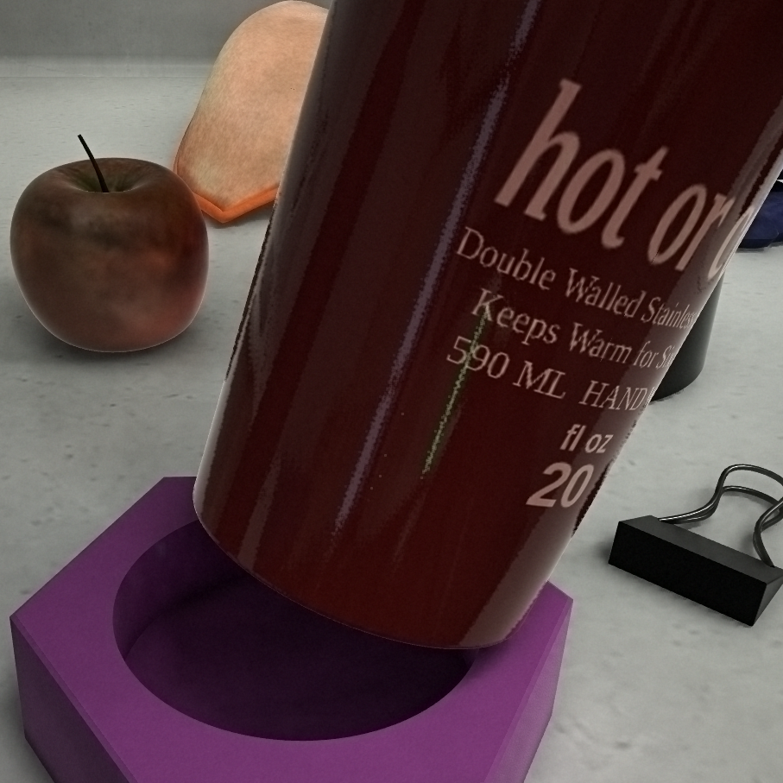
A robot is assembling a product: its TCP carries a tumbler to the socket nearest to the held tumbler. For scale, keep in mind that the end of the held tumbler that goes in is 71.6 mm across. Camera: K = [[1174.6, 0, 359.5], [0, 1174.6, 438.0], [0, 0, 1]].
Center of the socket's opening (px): x=299, y=605
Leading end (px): x=359, y=549
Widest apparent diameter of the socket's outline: 371 px
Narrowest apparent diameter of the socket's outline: 237 px
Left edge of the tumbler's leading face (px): x=192, y=491
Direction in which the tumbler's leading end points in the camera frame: [-0.36, 0.88, 0.30]
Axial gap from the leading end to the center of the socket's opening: 14 mm
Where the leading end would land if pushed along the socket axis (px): x=355, y=603
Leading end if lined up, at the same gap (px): x=301, y=551
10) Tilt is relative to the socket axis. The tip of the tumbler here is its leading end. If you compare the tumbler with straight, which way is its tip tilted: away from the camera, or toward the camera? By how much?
Toward the camera, 12 degrees
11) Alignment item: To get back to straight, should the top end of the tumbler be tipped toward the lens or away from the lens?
The top end should be tipped 12° toward the lens.
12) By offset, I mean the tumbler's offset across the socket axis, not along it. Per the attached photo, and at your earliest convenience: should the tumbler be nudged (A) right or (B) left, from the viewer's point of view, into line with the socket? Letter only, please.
B
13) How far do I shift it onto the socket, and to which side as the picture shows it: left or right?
11 mm to the left
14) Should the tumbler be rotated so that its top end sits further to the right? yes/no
no
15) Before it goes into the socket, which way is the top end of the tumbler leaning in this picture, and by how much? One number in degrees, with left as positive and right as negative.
-18°
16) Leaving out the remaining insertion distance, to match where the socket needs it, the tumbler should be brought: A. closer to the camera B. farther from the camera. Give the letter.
A
